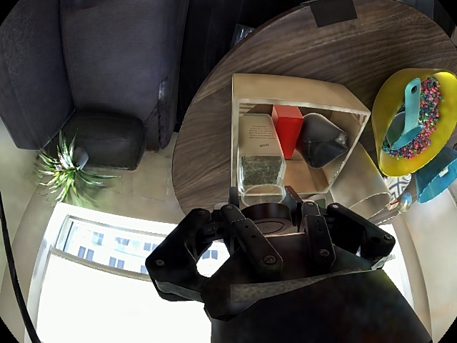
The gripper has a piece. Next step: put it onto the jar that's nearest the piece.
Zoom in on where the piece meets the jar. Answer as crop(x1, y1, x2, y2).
crop(220, 150, 320, 250)
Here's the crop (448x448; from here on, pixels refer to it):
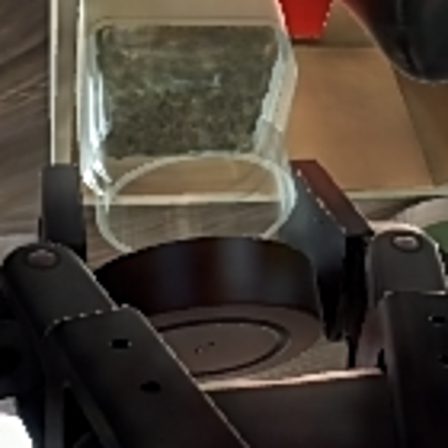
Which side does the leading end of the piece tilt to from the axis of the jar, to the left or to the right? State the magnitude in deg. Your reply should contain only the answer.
right, 1°
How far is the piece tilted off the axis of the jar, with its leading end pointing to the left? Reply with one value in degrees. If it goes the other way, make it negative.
-1
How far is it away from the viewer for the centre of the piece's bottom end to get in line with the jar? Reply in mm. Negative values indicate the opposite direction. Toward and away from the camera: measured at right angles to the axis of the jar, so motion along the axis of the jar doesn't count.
-5.5
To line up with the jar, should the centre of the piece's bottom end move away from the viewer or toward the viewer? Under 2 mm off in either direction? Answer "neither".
toward
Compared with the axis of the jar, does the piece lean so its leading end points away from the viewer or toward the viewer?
toward
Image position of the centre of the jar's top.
(196, 211)
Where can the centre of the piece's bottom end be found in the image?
(197, 288)
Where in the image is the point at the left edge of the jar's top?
(96, 225)
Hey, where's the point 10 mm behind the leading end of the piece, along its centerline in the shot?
(202, 338)
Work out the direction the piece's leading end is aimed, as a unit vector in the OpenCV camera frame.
[-0.01, -0.80, 0.60]
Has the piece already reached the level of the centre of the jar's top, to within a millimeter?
no
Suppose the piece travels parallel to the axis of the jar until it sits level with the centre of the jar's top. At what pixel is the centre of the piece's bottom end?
(189, 228)
